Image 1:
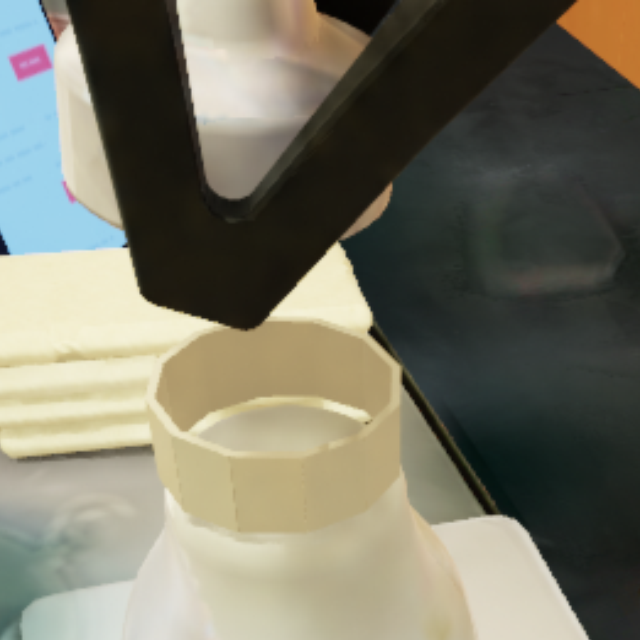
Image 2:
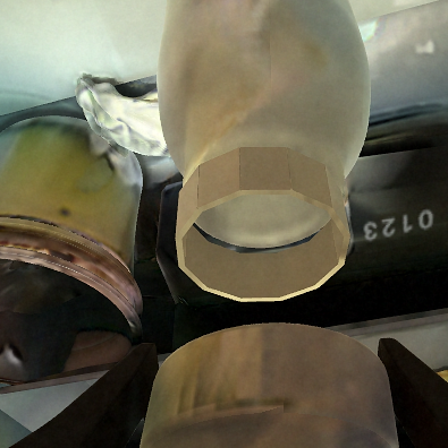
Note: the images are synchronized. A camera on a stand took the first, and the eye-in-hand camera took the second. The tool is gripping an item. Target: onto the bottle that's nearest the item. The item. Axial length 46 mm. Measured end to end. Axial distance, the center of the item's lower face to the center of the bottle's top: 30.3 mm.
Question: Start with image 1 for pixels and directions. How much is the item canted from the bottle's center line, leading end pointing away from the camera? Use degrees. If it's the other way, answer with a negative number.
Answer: -1

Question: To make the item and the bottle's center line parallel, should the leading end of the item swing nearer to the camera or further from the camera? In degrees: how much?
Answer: further, 1°

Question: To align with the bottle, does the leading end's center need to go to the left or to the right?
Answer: right

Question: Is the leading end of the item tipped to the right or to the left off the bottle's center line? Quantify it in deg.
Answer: left, 5°

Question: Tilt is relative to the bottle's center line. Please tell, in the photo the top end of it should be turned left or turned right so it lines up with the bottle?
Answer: left
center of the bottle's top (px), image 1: (275, 382)
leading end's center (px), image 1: (229, 185)
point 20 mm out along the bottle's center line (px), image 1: (264, 258)
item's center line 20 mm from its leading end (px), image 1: (227, 21)
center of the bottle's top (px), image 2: (262, 251)
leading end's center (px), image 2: (270, 385)
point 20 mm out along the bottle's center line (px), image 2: (267, 328)
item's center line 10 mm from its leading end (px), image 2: (271, 435)
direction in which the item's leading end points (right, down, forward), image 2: [-0.02, -0.66, 0.75]
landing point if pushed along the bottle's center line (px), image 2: (263, 262)
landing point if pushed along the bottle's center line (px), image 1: (249, 382)

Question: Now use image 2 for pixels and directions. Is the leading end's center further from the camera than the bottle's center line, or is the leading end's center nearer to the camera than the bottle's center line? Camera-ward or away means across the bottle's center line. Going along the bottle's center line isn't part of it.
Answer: further

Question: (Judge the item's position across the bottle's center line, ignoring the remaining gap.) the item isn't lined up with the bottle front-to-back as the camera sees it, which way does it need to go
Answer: forward, toward the camera
